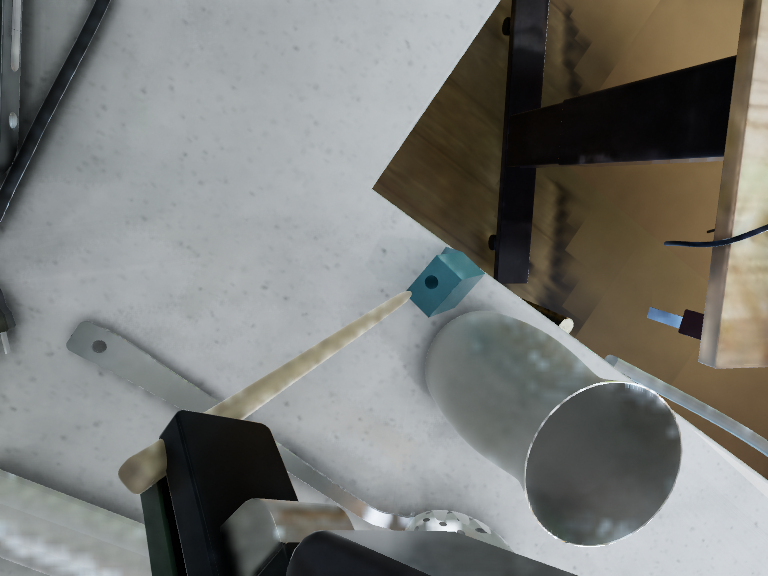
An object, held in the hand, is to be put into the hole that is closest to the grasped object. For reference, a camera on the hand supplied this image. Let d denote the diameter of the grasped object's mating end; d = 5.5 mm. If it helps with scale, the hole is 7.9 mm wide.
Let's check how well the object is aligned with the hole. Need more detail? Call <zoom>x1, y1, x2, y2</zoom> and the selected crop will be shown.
<zoom>370, 250, 470, 350</zoom>
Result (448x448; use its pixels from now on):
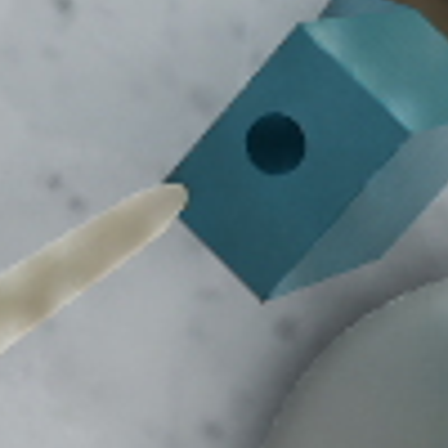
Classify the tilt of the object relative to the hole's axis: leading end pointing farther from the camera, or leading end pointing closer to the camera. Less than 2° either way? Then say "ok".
farther
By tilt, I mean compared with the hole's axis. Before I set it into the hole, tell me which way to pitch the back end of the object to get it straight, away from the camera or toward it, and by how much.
Away from the camera by 9°
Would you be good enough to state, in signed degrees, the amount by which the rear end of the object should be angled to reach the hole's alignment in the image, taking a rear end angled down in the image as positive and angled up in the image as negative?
-5°
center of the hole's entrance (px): (275, 144)
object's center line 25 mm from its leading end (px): (123, 229)
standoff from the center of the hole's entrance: 33.9 mm
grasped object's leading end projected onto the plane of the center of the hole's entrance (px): (281, 167)
